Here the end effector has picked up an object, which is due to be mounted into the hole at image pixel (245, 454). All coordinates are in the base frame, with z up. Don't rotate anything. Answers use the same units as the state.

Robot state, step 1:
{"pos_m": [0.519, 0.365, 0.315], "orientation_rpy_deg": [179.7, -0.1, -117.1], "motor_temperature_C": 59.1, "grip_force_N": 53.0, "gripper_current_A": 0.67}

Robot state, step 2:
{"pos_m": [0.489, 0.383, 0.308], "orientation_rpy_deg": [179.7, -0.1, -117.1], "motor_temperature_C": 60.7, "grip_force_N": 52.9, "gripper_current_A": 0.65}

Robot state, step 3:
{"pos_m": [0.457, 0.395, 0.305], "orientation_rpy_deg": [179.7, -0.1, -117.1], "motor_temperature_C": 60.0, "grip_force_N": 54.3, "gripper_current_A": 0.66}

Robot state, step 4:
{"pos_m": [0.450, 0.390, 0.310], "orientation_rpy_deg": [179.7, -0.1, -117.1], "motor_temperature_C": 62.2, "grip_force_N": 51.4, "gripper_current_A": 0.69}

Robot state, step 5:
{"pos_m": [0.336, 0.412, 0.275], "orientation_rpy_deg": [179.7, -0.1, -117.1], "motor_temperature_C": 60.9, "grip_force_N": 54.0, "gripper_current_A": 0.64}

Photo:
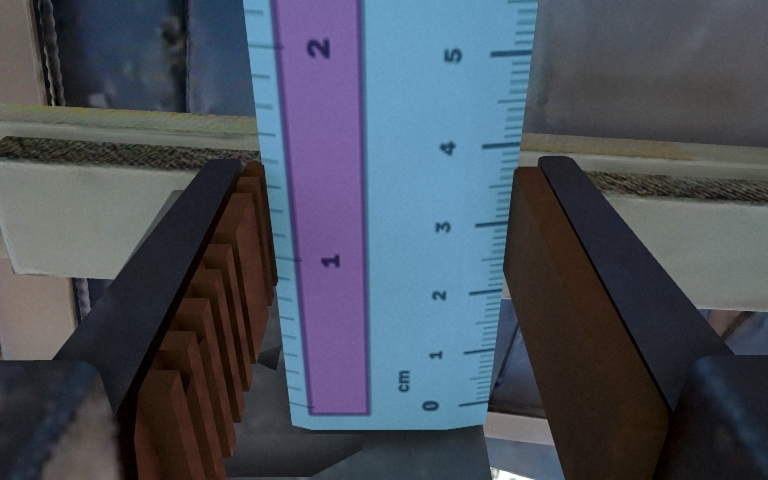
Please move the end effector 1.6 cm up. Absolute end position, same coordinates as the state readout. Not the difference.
[0.336, 0.412, 0.291]
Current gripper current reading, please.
0.64 A
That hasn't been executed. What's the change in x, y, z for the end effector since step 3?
[-0.121, 0.017, -0.030]
